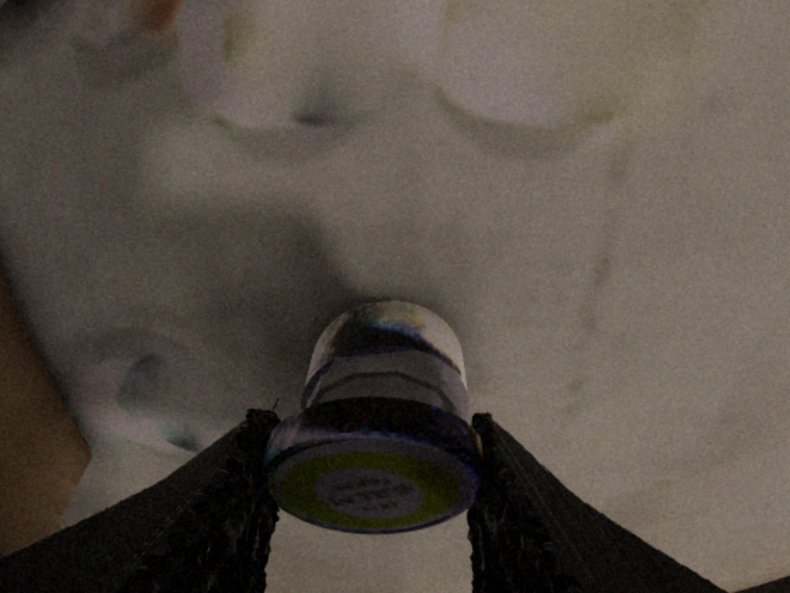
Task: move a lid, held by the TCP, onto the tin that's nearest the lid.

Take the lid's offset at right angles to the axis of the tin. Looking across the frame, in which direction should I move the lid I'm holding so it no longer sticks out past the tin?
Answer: To the right.

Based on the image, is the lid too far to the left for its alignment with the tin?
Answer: Yes

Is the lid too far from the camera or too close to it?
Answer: Too close to the camera, by 9.2 mm.

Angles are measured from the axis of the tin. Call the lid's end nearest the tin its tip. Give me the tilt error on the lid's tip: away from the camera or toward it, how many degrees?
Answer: Toward the camera, 9°

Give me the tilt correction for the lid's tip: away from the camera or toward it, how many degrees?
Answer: Away from the camera, 9°

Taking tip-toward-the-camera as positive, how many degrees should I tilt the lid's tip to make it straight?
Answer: -9 degrees
